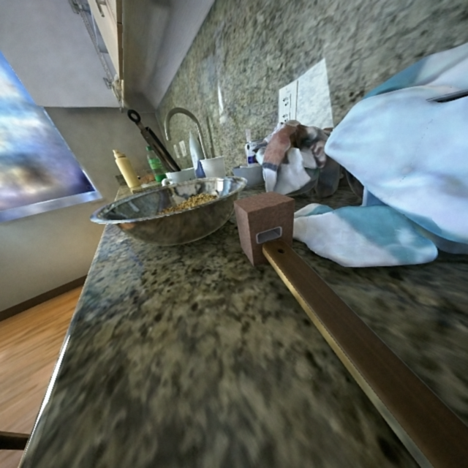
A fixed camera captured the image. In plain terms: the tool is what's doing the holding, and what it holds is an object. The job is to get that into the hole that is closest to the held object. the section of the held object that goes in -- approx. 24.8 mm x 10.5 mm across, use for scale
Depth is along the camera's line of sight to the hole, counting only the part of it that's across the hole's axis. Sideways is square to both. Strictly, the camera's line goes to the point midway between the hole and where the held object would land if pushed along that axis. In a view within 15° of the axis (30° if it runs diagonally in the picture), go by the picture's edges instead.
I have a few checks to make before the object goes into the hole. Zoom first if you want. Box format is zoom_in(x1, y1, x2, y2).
zoom_in(250, 220, 360, 330)
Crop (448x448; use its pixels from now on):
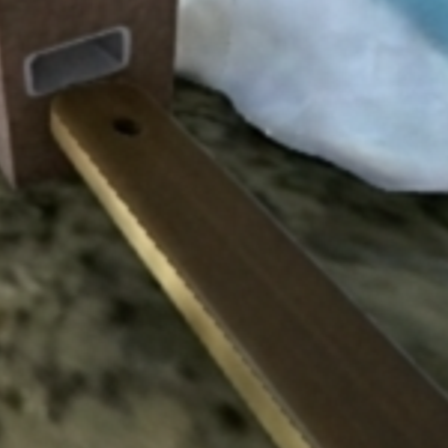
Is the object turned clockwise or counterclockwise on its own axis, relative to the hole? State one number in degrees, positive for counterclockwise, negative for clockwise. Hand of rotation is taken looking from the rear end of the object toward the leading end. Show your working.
Across its leading end, its midline runs from (53, 101) to (115, 91)
Matched to the hole, that would run from (53, 105) to (115, 87)
So it's rolled about 8° clockwise
Answer: -8
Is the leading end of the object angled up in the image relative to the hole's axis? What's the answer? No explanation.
Yes
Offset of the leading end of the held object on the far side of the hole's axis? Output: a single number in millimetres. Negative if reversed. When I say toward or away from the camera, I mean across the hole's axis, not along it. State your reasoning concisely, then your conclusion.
Leading end at (84, 96), hole at (78, 62)
Gap along the axis ≈ 1.9 mm
Pushed straight in, it lands at (80, 93)
Its miss has a component of 23.6 px farther from the camera
Scale that way ≈ 2.93 px/mm
Offset = 23.6 / 2.93 = 8.1 mm
Answer: 8.1
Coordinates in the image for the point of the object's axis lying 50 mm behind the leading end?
(212, 248)
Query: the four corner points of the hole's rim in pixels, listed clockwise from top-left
(29, 57), (123, 27), (123, 66), (33, 95)
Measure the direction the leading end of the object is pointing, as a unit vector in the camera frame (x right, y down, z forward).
[-0.24, -0.49, 0.83]
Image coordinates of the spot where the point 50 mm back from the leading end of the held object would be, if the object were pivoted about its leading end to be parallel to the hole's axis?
(227, 236)
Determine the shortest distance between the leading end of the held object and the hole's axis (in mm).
9.6 mm
